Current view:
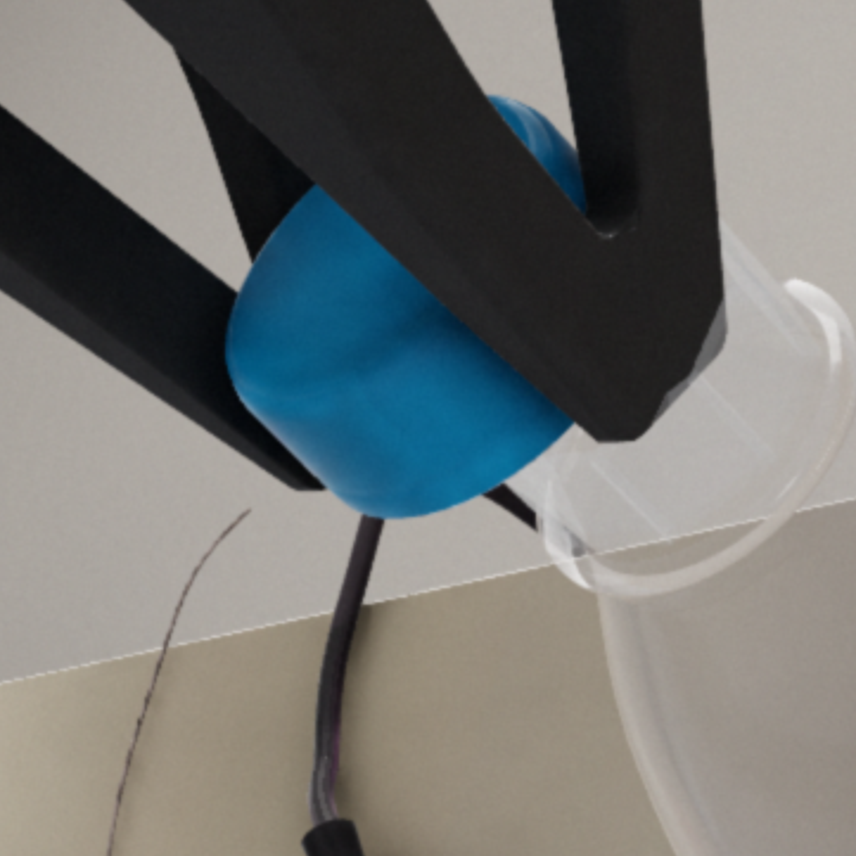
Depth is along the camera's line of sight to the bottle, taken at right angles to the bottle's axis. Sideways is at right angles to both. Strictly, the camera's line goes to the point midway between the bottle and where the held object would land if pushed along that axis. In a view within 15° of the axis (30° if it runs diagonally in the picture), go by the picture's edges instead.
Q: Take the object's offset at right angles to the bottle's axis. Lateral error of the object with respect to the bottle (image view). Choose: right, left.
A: Left

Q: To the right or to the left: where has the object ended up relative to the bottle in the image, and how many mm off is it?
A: To the left, 7.5 mm

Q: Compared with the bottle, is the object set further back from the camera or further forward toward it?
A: Further back
